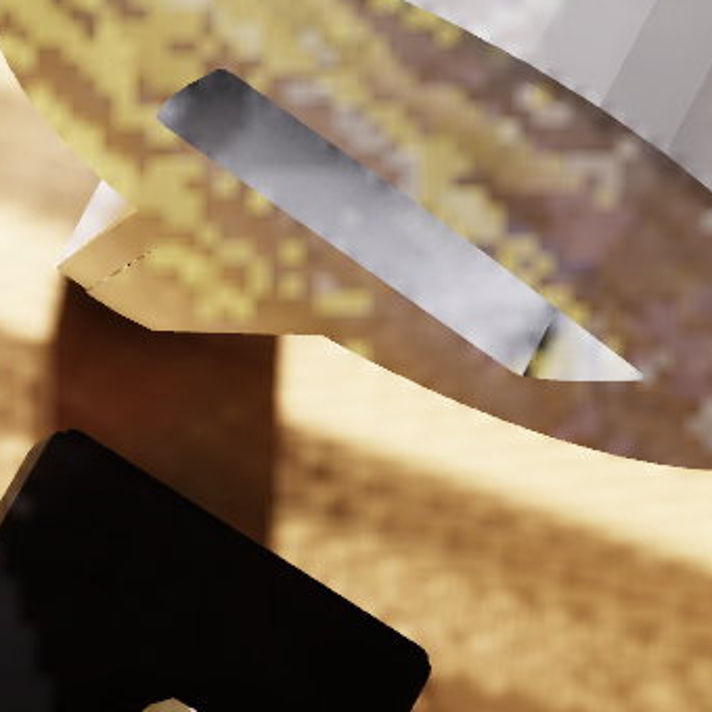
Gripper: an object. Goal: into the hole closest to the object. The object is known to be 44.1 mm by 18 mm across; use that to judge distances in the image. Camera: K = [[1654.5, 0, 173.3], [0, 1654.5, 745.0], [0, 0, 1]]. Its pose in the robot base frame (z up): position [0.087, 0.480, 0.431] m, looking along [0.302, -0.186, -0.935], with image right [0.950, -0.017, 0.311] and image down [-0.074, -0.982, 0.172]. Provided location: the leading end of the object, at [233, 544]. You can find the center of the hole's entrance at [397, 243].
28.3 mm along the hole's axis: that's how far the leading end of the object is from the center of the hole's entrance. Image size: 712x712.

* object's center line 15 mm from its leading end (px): [159, 676]
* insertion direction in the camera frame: [0.47, -0.88, -0.01]
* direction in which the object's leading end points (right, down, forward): [0.48, -0.87, 0.07]
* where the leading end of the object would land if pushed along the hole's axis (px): [367, 292]
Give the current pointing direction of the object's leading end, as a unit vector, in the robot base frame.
[0.54, 0.84, -0.06]
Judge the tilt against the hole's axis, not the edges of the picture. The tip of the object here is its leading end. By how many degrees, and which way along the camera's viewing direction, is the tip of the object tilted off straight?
4° away from the camera
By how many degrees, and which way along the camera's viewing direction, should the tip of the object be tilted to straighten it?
4° toward the camera
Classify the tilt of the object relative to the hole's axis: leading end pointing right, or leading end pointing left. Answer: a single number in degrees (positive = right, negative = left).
1
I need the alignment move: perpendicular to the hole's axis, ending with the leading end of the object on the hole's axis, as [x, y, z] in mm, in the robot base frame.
[-4.7, 2.8, 16.4]
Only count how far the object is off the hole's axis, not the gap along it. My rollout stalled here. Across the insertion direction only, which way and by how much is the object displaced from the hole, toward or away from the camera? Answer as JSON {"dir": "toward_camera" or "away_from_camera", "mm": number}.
{"dir": "away_from_camera", "mm": 17.2}
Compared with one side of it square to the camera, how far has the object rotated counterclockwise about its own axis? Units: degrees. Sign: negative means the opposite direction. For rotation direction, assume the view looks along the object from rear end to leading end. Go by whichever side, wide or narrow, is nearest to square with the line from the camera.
-15
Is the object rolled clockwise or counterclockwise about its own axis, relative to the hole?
counterclockwise
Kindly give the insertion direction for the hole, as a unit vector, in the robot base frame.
[0.51, 0.86, 0.00]
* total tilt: 4°
